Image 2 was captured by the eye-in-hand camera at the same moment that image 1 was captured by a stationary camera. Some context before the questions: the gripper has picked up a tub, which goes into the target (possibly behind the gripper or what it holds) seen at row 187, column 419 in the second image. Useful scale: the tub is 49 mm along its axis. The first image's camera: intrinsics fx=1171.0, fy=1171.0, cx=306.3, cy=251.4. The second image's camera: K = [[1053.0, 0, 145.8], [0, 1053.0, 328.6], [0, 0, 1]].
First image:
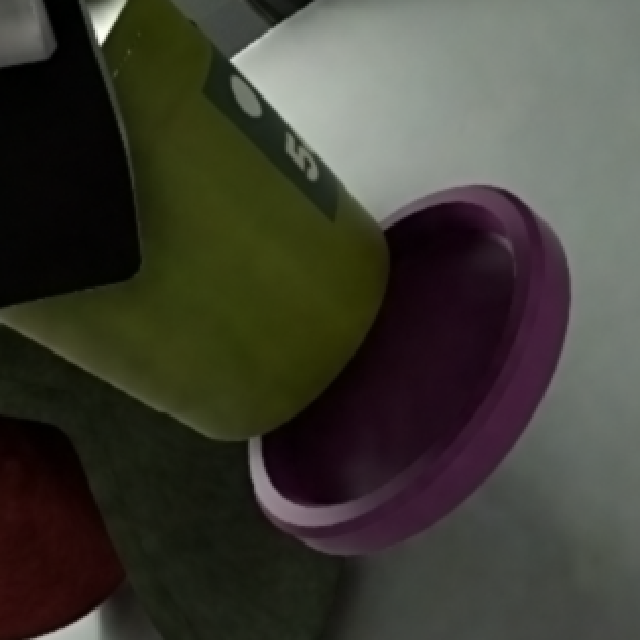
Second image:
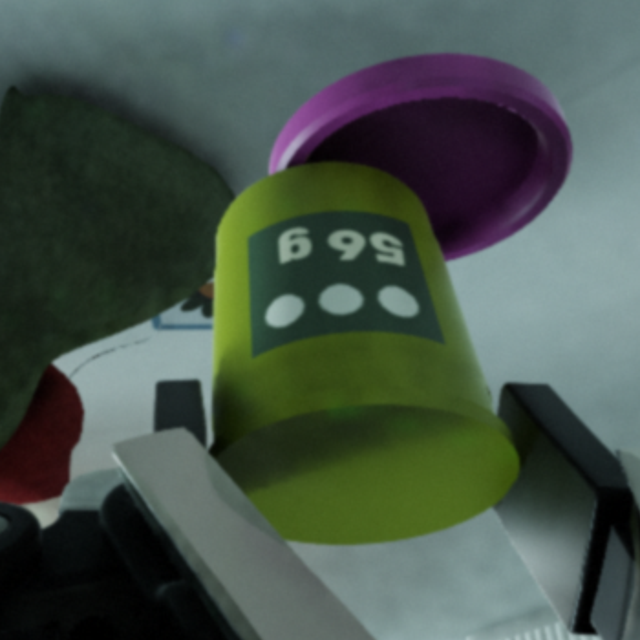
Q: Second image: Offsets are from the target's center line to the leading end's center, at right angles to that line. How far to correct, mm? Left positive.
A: -17.7 mm
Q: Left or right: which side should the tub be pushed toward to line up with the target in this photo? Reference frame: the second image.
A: right
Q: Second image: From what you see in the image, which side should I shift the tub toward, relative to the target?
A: The right
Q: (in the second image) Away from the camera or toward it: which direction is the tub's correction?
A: Toward the camera.
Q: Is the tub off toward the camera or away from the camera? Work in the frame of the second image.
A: away from the camera
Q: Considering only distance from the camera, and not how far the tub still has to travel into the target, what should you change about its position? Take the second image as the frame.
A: Move it closer to the camera
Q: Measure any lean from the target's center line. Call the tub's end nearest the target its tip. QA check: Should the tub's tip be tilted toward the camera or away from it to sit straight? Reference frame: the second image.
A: The tip should be tilted 3° toward the camera.
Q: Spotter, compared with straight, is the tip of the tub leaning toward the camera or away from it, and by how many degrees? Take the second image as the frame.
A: Away from the camera, 3°
